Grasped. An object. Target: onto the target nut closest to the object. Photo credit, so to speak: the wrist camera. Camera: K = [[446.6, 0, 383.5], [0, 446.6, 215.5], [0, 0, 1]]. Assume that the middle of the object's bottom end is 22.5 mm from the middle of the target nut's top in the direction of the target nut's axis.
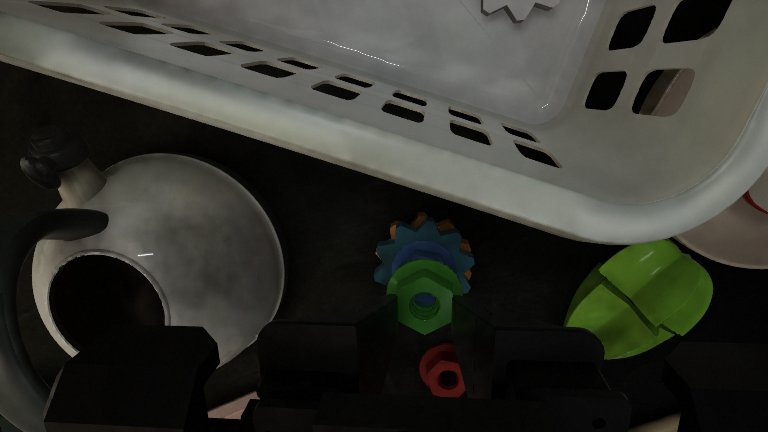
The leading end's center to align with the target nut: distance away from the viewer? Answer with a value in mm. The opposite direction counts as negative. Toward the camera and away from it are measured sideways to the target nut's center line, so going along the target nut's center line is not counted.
2.9
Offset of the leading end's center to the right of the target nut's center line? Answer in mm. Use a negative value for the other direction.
0.2
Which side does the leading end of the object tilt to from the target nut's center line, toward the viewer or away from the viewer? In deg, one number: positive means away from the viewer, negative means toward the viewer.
-1.2
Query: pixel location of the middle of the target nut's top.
(423, 280)
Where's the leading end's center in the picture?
(424, 293)
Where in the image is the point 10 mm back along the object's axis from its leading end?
(424, 303)
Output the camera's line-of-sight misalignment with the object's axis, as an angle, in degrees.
25.7
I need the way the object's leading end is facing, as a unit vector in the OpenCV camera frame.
[0.09, -0.27, 0.96]
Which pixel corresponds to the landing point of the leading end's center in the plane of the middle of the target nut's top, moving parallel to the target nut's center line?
(424, 274)
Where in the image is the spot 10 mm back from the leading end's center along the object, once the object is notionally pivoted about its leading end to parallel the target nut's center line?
(424, 303)
